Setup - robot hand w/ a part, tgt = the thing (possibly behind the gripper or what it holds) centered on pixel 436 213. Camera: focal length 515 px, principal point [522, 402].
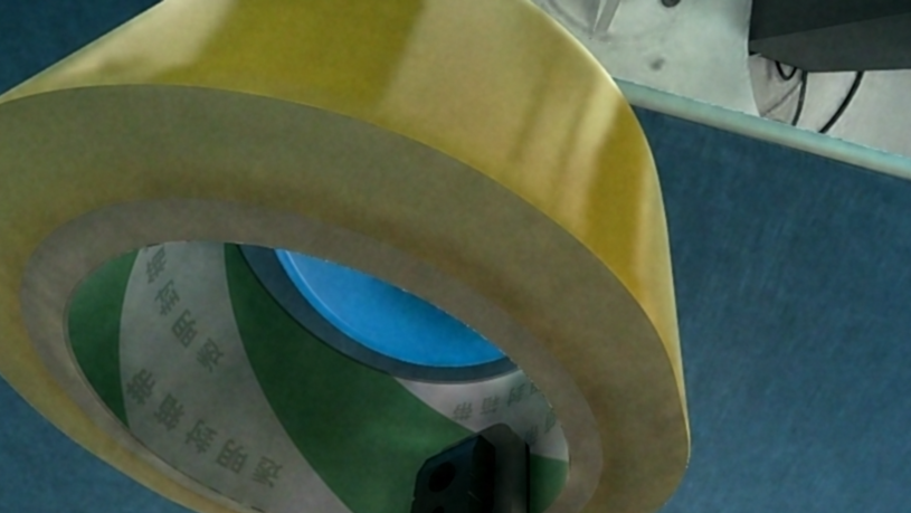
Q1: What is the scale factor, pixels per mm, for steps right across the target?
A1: 3.4

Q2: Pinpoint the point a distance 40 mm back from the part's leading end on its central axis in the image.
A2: [348, 416]

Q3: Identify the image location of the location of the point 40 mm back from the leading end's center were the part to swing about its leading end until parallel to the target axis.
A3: [365, 348]

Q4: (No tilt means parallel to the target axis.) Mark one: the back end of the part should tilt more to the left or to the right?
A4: right

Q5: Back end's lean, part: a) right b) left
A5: b

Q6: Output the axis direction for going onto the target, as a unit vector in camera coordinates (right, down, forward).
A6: [-0.02, -0.53, 0.85]

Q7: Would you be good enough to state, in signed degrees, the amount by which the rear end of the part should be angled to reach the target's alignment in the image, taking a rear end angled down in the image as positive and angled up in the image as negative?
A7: -20°

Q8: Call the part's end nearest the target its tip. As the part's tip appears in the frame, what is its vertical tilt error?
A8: Tip tilted up

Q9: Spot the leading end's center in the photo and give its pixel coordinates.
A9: [409, 265]

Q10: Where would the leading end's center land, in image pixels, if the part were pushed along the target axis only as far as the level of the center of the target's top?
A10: [437, 214]

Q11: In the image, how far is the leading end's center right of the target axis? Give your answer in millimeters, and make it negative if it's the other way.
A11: 0

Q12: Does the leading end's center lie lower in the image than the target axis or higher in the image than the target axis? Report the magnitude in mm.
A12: 0 mm

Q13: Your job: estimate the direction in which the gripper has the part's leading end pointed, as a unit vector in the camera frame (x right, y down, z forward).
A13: [0.12, -0.78, 0.61]
